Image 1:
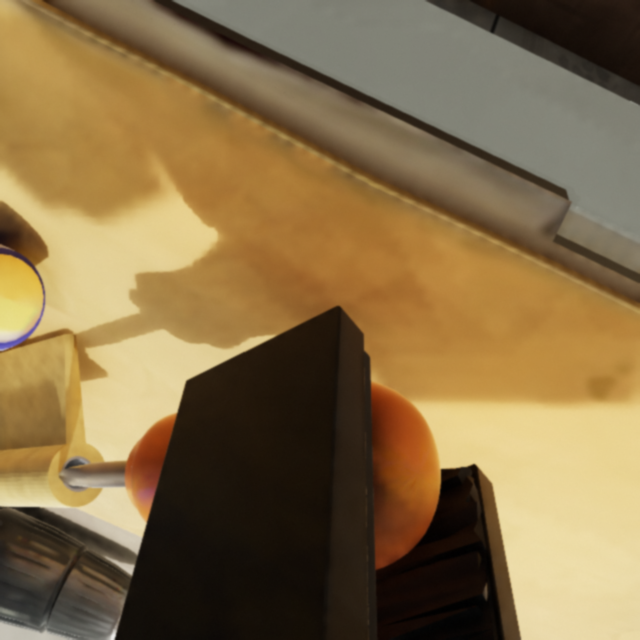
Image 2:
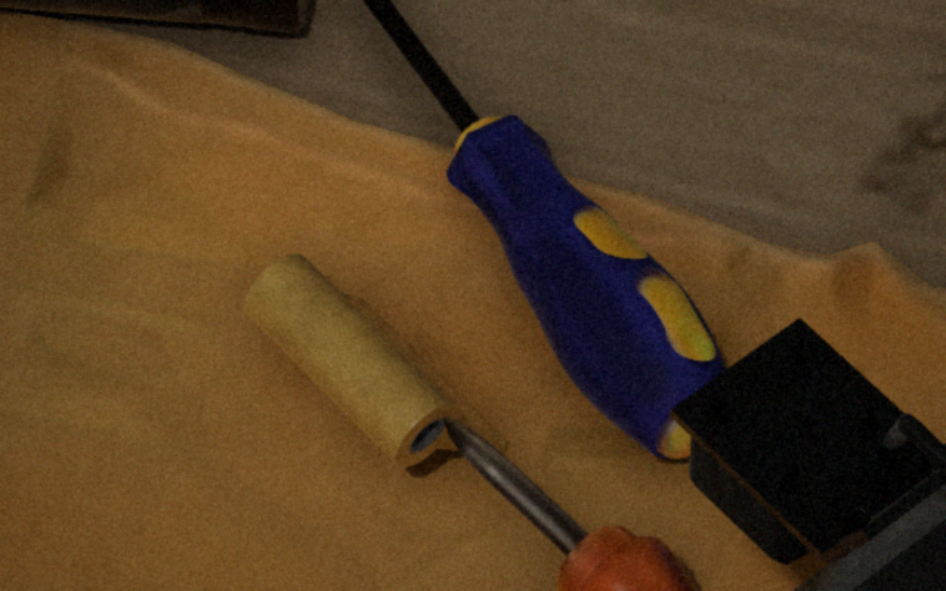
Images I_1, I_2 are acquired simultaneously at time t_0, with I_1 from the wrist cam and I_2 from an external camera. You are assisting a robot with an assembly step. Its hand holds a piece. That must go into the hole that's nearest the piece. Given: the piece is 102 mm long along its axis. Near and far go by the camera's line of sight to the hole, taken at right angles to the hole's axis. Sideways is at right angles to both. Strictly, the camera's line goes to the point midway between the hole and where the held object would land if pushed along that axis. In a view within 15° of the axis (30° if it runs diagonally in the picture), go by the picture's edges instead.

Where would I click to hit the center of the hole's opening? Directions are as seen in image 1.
(78, 474)
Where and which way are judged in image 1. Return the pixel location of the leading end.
(60, 475)
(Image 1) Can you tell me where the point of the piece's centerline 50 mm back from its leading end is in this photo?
(191, 474)
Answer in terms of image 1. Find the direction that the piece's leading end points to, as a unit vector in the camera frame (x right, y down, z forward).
[-0.74, 0.14, 0.65]
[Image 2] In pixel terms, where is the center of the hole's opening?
(427, 435)
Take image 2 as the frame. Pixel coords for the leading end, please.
(444, 417)
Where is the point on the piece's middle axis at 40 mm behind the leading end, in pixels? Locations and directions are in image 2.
(586, 558)
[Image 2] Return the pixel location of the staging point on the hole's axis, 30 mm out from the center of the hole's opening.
(533, 541)
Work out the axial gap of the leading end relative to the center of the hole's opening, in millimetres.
0.3 mm
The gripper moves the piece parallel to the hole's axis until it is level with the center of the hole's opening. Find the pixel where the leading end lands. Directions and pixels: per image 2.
(443, 416)
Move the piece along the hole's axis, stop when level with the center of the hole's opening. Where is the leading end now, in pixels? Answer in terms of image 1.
(59, 475)
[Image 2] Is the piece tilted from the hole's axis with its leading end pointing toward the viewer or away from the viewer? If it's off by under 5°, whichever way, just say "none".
none
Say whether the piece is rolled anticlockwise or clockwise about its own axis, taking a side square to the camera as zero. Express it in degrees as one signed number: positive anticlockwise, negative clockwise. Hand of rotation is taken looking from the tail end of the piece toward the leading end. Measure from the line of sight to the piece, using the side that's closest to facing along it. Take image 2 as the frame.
16.3
